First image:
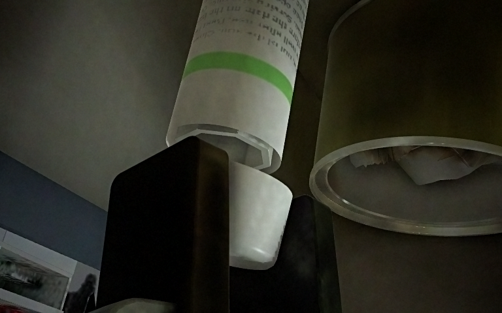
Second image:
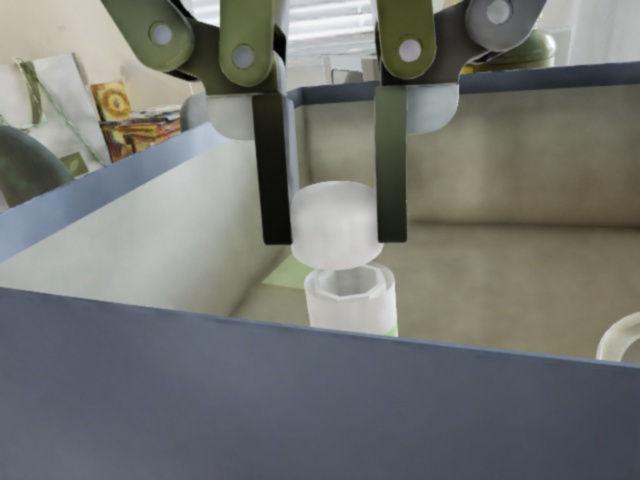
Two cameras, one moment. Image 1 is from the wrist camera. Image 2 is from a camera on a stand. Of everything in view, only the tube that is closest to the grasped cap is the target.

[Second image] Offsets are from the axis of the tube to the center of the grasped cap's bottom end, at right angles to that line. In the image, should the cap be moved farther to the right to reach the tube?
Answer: Yes
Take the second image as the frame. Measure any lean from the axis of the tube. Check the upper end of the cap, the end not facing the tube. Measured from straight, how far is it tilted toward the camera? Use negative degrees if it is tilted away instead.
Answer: 8°
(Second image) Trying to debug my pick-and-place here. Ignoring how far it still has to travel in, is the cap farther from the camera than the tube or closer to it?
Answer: Farther
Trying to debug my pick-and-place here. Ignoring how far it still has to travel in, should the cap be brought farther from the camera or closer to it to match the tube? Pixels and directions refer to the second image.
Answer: Closer
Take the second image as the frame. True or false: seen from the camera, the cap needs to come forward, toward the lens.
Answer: True
